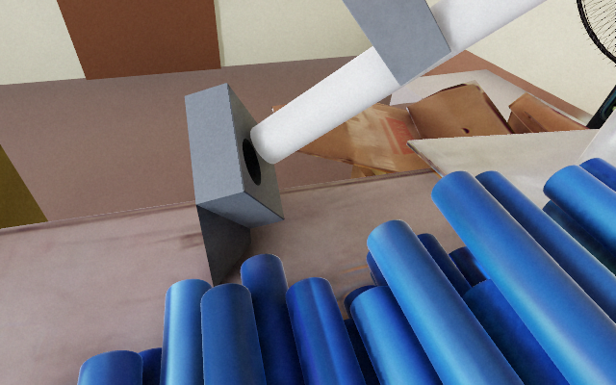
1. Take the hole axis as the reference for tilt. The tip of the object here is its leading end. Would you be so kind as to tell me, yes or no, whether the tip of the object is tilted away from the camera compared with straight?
Yes
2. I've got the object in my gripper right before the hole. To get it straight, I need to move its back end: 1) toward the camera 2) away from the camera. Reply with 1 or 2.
2
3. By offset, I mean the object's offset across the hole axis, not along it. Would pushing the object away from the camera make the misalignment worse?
Yes
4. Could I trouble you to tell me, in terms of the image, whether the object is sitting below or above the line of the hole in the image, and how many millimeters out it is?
Above, 6.7 mm
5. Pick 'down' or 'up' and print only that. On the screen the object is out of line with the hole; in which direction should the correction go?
down
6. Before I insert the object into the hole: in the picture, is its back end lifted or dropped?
Lifted
